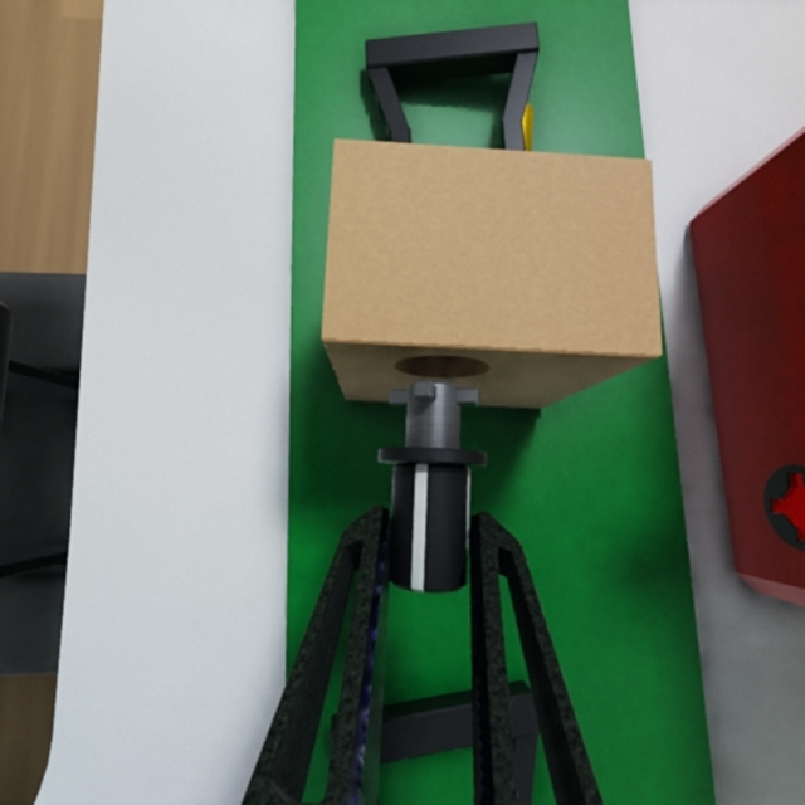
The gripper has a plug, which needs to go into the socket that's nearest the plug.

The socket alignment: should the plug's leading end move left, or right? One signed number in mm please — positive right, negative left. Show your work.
Leading end at [434, 384], socket at [441, 367]
Gap along the axis ≈ 7.1 mm
Pushed straight in, it lands at [435, 354]
Its miss has a component of 6.8 px left
Scale that way ≈ 4.1 px/mm
Offset = 6.8 / 4.1 = 1.7 mm
So: 1.7
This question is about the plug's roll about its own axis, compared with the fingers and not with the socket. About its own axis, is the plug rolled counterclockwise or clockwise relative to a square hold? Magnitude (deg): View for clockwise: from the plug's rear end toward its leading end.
Clockwise, 33 deg
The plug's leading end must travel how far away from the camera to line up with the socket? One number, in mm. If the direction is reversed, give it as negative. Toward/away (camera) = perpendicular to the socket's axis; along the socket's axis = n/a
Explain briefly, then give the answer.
Leading end at [434, 384], socket at [441, 367]
Gap along the axis ≈ 7.1 mm
Pushed straight in, it lands at [435, 354]
Its miss has a component of 13.3 px toward the camera
Scale that way ≈ 1.0 px/mm
Offset = 13.3 / 1.0 = 13.3 mm
So: 13.3
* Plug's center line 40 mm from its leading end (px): [428, 565]
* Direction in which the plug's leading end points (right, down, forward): [0.04, -0.99, 0.15]
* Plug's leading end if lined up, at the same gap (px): [441, 394]
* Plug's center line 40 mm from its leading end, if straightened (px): [429, 565]
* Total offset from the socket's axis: 13.4 mm
